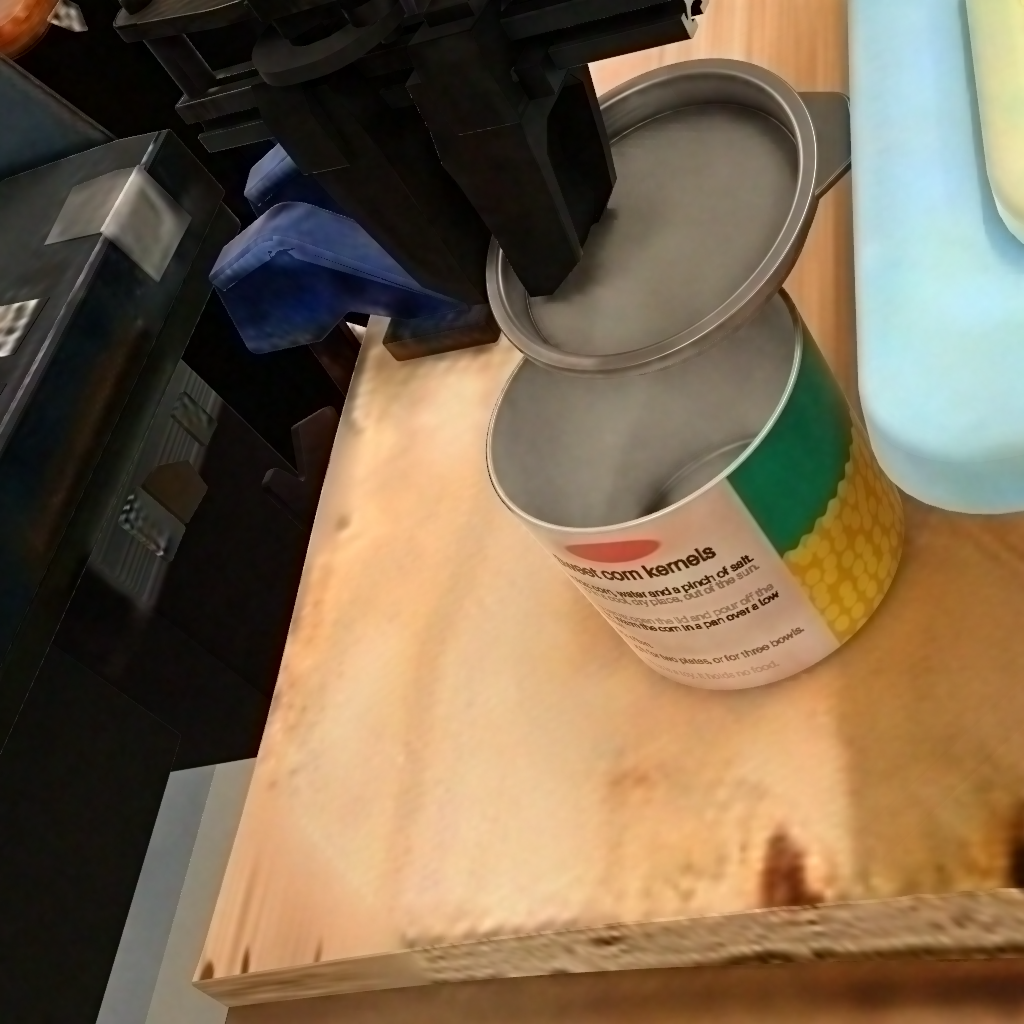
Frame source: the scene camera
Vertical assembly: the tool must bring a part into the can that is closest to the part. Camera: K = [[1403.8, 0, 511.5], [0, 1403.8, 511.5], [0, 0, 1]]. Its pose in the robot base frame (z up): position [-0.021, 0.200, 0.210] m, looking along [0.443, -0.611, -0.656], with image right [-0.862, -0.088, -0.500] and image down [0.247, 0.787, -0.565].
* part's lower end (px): [664, 239]
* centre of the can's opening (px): [634, 388]
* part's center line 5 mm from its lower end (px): [650, 222]
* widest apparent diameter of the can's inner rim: 337 px
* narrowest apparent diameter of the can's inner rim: 218 px
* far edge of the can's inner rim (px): [583, 302]
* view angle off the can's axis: 50°
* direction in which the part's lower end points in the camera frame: [0.53, 0.41, 0.74]
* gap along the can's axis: 11.8 mm
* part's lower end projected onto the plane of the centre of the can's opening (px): [693, 285]
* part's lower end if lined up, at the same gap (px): [603, 343]
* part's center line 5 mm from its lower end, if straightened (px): [651, 218]
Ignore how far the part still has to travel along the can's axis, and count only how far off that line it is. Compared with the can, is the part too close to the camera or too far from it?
Too far
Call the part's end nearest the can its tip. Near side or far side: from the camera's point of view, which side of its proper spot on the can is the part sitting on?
Far side
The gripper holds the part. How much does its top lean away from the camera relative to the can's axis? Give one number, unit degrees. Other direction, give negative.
-8
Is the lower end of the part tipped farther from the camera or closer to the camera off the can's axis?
farther
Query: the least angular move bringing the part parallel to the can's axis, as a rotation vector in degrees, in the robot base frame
[10, -2, 0]
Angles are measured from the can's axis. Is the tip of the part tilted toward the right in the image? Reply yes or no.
yes
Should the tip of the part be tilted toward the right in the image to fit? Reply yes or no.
no
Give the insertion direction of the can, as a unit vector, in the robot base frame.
[0.00, 0.00, -1.00]
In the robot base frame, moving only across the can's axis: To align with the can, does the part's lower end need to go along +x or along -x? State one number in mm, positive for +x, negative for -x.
10.6
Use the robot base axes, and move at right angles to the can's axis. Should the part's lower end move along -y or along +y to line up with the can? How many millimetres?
+y, 20.6 mm
